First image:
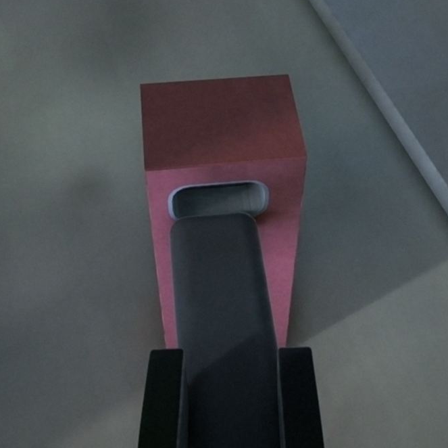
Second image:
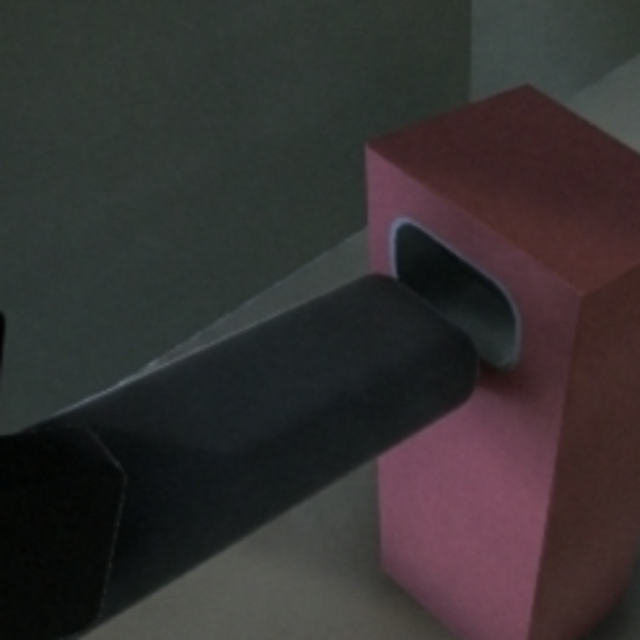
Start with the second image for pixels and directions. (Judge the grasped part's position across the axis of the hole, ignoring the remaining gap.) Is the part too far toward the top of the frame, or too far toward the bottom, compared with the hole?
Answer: Too far toward the bottom
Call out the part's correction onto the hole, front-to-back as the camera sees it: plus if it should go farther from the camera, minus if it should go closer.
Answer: -6.7 mm
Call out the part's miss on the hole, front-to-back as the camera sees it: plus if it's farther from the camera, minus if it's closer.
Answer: +6.7 mm
